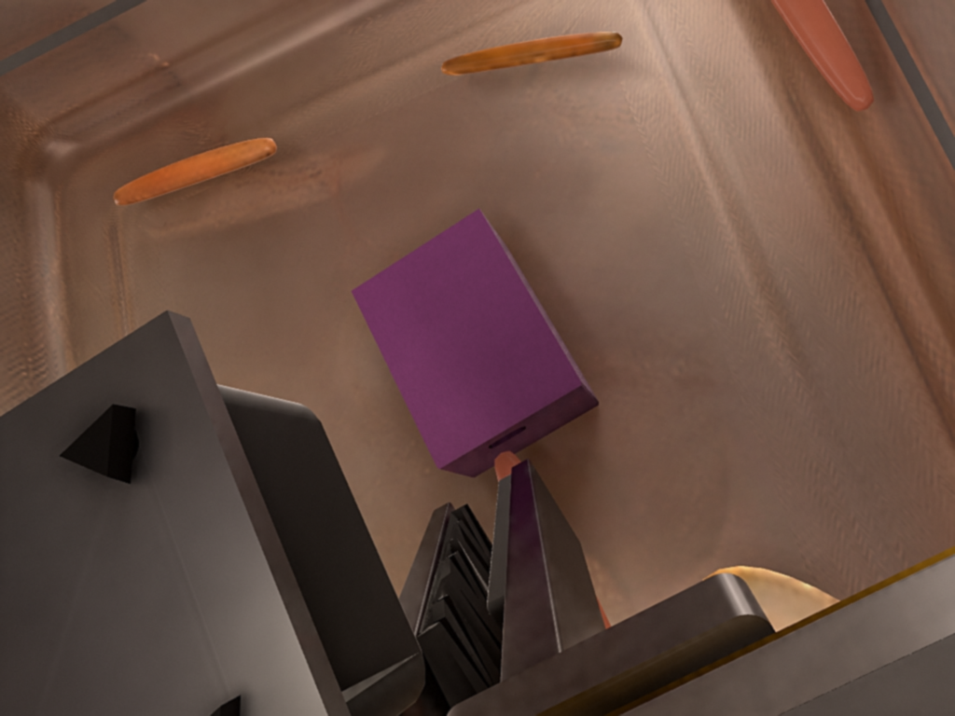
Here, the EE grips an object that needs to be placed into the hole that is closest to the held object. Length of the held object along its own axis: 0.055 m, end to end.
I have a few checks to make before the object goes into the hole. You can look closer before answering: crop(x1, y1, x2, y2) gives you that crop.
crop(450, 400, 550, 500)
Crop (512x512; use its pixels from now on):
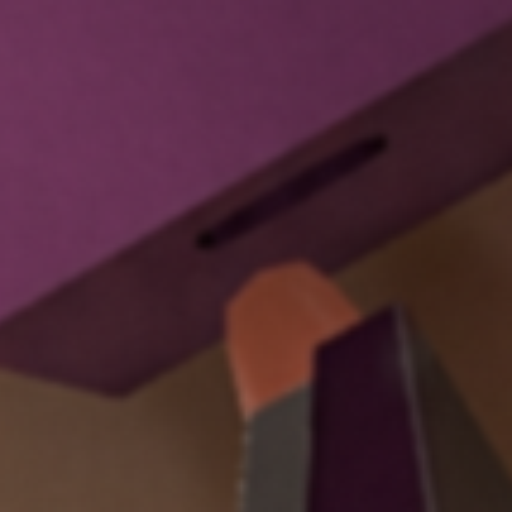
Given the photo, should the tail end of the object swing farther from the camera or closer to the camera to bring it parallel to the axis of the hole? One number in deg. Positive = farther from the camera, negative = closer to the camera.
10
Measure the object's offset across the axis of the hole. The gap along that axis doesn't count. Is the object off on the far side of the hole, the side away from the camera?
Yes
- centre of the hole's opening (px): (292, 192)
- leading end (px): (262, 274)
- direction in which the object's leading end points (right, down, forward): [-0.40, -0.76, 0.51]
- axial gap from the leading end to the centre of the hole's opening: 1.6 mm
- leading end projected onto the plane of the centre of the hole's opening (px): (244, 239)
